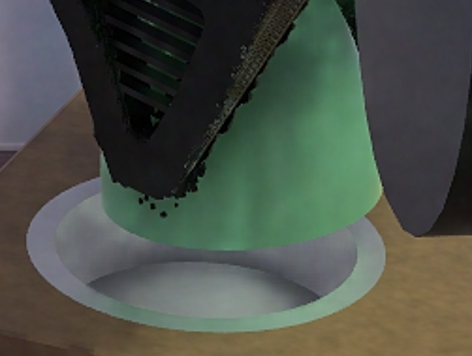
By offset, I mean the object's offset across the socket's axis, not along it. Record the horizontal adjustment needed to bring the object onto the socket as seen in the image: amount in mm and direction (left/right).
7 mm left
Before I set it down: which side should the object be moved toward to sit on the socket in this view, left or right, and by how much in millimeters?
Left, 7 millimeters
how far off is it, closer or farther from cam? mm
farther, 5 mm
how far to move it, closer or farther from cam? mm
closer, 5 mm
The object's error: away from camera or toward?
Away from the camera.
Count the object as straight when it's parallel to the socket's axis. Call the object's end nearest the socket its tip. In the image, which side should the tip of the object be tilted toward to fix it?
Left
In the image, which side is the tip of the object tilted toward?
Right
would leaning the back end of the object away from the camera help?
no
